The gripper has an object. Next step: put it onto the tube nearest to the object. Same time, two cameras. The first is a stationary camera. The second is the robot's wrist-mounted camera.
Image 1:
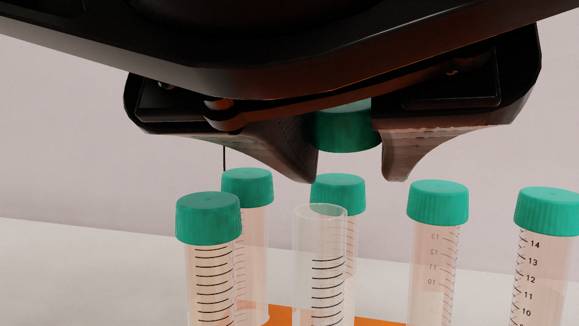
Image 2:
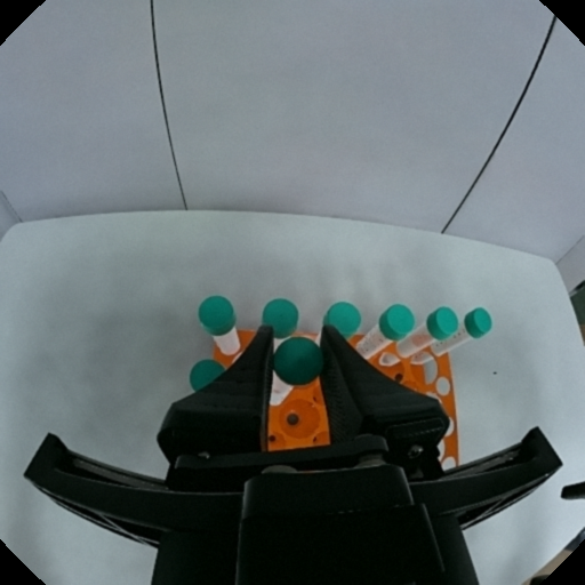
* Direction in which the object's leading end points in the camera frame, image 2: [-0.03, 0.31, 0.95]
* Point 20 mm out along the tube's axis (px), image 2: (281, 371)

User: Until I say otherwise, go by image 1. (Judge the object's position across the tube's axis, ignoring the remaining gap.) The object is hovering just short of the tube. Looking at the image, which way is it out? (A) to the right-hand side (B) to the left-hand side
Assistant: A
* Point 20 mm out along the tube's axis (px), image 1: (321, 145)

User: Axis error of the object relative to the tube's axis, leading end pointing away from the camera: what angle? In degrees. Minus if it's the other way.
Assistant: 9

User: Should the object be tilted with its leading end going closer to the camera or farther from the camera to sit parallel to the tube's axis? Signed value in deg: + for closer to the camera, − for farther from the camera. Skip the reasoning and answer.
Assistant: 9
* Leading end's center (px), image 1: (346, 140)

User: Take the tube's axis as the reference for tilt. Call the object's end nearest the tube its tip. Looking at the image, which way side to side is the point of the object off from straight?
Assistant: Right

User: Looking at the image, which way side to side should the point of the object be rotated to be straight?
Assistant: Left
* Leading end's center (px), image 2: (297, 362)
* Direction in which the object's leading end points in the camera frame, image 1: [0.10, 0.93, 0.36]

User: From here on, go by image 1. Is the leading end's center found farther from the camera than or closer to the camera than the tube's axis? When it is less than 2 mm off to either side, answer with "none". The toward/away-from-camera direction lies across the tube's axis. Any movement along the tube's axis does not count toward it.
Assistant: Farther
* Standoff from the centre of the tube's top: 0.021 m
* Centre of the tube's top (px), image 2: (278, 378)
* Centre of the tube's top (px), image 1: (320, 210)
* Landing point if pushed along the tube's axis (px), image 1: (344, 208)
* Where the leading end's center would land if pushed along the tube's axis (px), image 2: (292, 371)
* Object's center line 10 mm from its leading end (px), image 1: (344, 107)
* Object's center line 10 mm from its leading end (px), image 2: (298, 360)
